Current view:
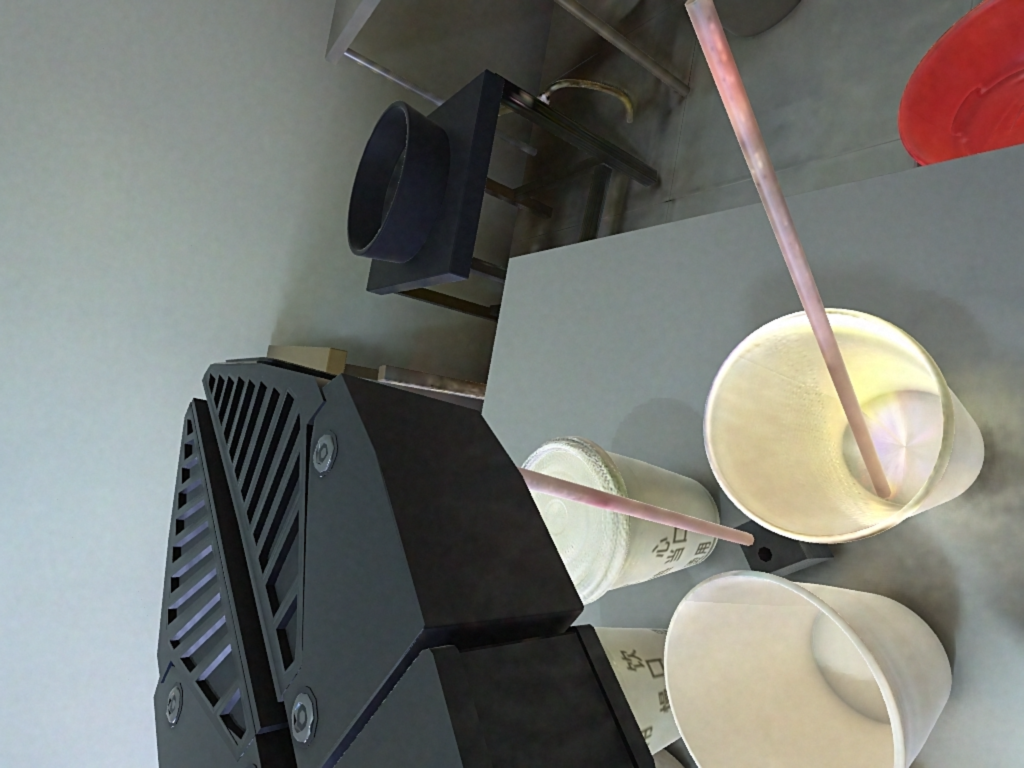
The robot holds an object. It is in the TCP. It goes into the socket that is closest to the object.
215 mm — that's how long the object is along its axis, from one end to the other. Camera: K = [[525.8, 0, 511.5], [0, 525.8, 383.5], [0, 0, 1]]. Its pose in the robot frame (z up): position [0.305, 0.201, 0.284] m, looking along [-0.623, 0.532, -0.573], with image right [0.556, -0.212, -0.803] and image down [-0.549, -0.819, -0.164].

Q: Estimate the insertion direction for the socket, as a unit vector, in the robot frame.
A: [0.00, 0.00, -1.00]

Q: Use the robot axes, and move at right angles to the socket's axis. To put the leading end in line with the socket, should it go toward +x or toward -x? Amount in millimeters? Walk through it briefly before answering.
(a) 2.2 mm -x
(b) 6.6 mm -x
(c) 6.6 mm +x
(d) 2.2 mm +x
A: Move toward the bottom of the picture ≈ 6.8 mm, along [-0.32, -0.95, 0.00]
Move further from the camera ≈ 4.7 mm, along [-0.95, 0.32, 0.00]
x: 6.8 × -0.32 + 4.7 × -0.95 = -6.6 mm
Final answer: b

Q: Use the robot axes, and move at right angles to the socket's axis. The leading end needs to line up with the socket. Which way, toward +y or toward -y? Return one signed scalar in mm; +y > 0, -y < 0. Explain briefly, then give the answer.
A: Move toward the bottom of the picture ≈ 6.8 mm, along [-0.32, -0.95, 0.00]
Move further from the camera ≈ 4.7 mm, along [-0.95, 0.32, 0.00]
y: 6.8 × -0.95 + 4.7 × 0.32 = -5.0 mm
Final answer: -5.0

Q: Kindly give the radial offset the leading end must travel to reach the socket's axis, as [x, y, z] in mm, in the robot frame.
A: [-6.6, -5.0, 0.0]

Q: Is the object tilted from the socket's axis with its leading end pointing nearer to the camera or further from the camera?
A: Further

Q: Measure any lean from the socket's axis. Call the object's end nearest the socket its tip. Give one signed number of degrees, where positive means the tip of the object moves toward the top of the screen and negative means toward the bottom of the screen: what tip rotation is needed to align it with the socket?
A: 7

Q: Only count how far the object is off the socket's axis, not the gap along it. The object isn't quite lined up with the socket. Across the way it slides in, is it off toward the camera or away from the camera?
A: toward

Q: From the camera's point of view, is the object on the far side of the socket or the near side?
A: The near side

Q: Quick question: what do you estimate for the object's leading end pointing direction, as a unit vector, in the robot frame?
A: [-0.14, -0.08, -0.99]
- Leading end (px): (748, 539)
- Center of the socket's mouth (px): (765, 554)
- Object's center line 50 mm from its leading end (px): (690, 523)
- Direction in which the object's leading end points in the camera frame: [0.74, 0.31, 0.61]
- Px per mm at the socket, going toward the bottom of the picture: 2.2
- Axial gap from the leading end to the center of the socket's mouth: 20.7 mm
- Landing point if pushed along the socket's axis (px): (772, 539)
